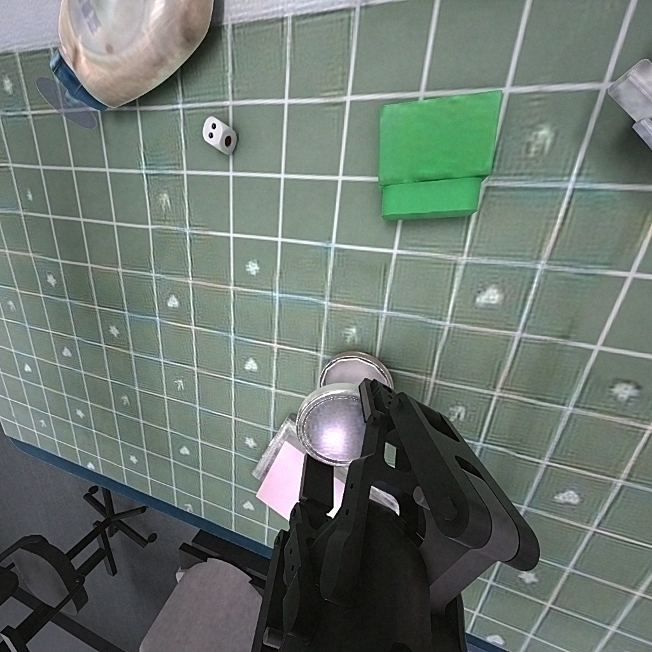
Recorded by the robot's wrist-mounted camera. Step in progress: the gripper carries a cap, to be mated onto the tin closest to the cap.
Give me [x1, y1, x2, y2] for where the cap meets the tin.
[240, 330, 410, 500]
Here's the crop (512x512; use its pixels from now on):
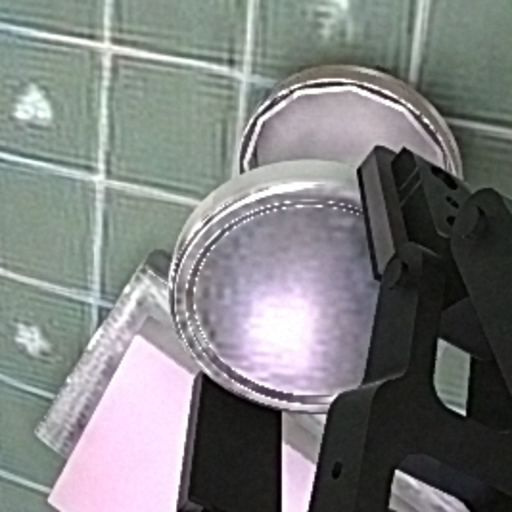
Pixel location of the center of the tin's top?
(342, 183)
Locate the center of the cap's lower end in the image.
(310, 279)
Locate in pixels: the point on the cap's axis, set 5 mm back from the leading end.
(311, 294)
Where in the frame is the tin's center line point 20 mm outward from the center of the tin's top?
(329, 221)
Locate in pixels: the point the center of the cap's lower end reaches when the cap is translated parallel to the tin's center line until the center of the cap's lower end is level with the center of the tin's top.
(340, 195)
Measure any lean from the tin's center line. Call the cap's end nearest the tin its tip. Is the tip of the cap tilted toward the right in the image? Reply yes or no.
no
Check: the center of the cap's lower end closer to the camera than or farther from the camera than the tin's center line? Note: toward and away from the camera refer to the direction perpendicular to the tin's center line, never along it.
Farther
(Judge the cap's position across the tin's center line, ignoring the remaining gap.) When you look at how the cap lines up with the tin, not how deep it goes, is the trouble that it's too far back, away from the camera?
Yes
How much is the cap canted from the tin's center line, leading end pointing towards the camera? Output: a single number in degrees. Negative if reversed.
0
